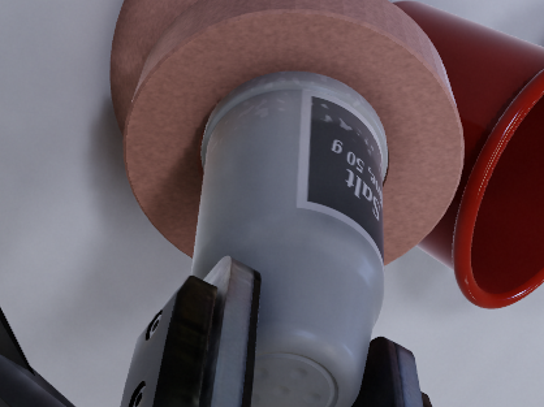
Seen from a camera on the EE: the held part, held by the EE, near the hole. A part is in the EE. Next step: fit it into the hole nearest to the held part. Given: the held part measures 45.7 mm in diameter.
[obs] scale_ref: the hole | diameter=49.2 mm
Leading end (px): x=294, y=147
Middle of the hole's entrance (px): x=292, y=163
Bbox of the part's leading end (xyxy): [204, 69, 386, 217]
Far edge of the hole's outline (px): x=291, y=236
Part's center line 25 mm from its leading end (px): x=291, y=212
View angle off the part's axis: 35.7°
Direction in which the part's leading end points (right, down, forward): [0.05, -0.49, 0.87]
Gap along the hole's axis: 2 mm
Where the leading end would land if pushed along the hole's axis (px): x=294, y=143
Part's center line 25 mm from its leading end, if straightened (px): x=293, y=212
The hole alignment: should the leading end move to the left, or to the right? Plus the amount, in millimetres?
0 mm
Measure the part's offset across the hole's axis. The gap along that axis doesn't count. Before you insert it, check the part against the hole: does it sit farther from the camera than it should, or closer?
Closer
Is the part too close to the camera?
Yes.
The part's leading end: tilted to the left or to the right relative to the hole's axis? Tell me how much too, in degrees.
1.4° right
